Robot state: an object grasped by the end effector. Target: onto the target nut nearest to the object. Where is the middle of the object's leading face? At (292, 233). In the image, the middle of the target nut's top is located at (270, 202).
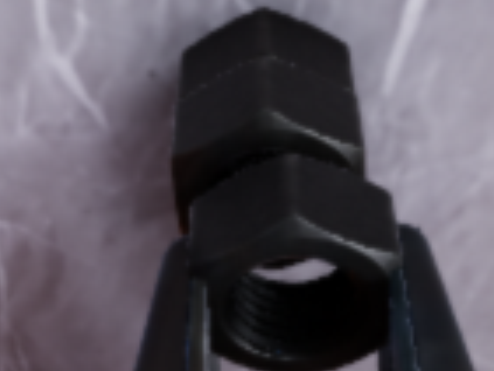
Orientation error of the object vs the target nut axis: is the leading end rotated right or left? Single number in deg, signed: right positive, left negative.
0

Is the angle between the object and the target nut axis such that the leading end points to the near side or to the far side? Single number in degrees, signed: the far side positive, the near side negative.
1

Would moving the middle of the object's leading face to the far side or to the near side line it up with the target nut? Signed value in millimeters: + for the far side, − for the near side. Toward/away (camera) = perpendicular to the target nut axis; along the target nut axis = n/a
-2.1

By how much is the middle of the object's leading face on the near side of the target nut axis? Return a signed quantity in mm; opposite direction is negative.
-2.1

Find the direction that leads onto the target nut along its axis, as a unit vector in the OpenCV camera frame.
[0.00, -0.69, 0.73]

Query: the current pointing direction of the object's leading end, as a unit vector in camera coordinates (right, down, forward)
[0.00, -0.68, 0.74]

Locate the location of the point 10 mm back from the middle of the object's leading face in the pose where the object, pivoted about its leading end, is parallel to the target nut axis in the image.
(296, 293)

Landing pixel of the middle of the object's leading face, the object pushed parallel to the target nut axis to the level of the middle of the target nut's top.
(291, 213)
